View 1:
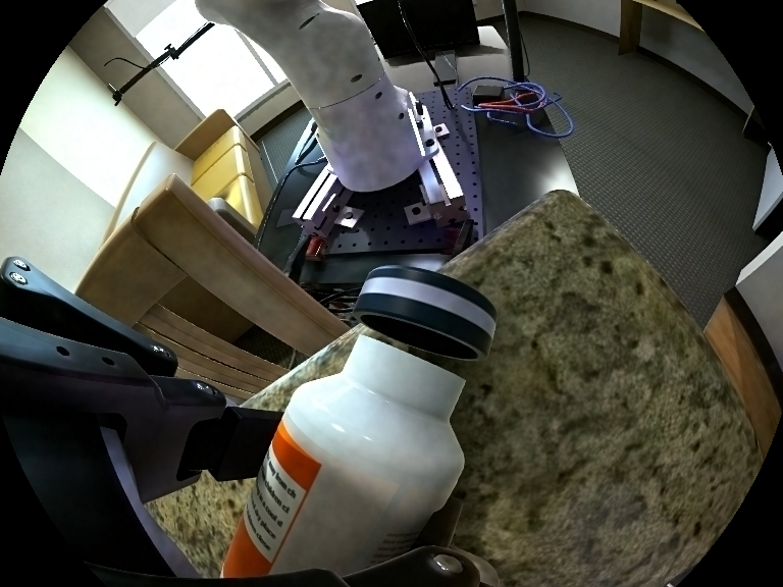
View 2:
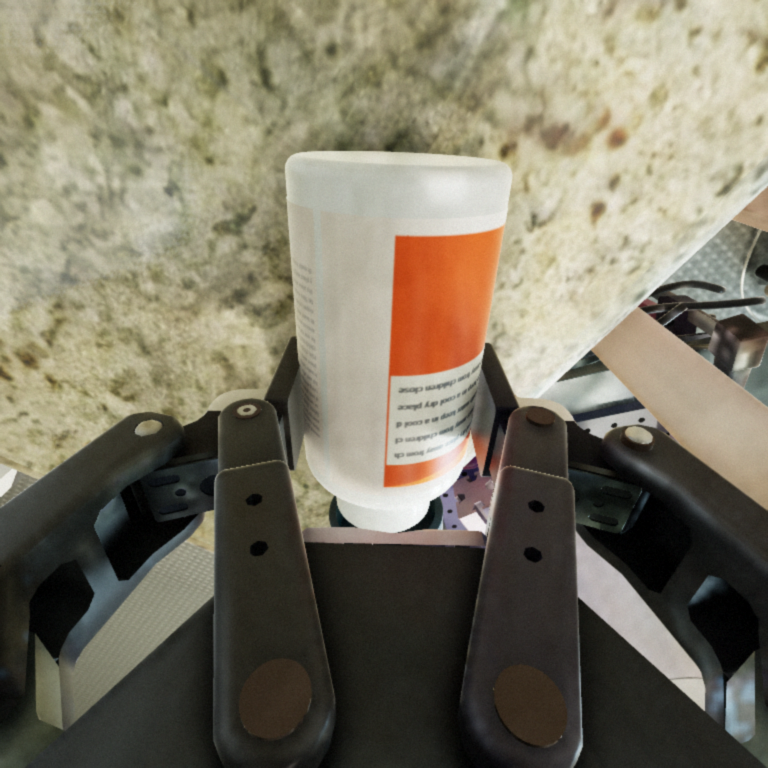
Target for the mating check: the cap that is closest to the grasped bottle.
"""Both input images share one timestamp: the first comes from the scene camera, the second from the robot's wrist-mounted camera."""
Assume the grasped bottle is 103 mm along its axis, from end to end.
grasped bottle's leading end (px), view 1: (412, 359)
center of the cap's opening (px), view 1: (418, 339)
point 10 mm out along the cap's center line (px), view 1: (406, 373)
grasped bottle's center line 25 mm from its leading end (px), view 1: (374, 440)
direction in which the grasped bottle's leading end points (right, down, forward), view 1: [0.41, -0.88, 0.24]
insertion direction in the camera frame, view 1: [0.34, -0.90, 0.28]
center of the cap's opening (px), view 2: (385, 506)
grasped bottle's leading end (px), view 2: (383, 496)
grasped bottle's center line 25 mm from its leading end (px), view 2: (386, 437)
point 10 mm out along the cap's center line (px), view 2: (384, 485)
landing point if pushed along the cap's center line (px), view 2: (384, 508)
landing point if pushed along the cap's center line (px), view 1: (419, 339)
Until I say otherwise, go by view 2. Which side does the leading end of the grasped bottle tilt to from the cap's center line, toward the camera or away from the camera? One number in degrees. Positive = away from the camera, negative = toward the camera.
0
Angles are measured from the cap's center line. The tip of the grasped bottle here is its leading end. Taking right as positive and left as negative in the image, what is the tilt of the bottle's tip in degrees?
-5°
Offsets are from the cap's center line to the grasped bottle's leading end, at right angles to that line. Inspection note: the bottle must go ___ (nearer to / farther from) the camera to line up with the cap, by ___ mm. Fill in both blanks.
Farther from, 1 mm
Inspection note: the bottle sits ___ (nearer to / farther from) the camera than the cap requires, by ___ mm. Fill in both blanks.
Nearer to, 1 mm
